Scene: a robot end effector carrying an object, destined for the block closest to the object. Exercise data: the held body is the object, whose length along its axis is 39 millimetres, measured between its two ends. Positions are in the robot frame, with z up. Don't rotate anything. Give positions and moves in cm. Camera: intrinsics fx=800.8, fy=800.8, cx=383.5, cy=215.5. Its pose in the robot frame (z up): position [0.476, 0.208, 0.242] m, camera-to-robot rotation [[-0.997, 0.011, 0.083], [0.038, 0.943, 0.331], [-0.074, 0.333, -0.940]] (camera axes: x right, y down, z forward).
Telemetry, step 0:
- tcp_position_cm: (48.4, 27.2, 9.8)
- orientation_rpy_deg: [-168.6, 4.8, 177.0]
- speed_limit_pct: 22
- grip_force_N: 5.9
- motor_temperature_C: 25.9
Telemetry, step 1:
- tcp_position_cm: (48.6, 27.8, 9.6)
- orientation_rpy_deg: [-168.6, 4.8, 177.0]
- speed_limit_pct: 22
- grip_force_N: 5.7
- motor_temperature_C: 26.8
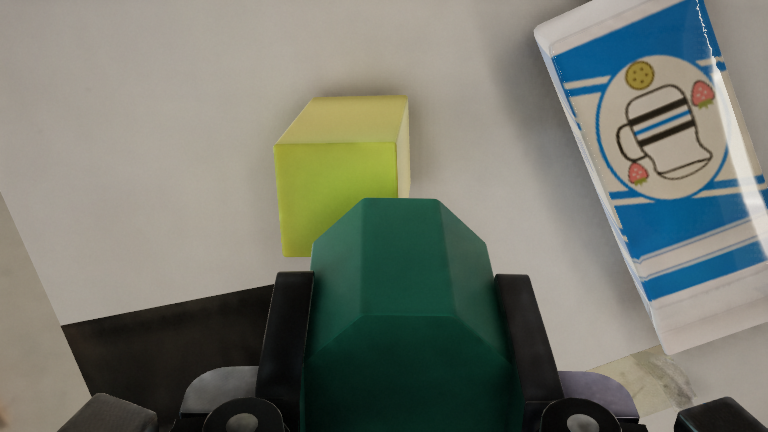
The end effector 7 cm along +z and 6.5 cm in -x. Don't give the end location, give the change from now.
(-6.5, 0.0, 7.0)
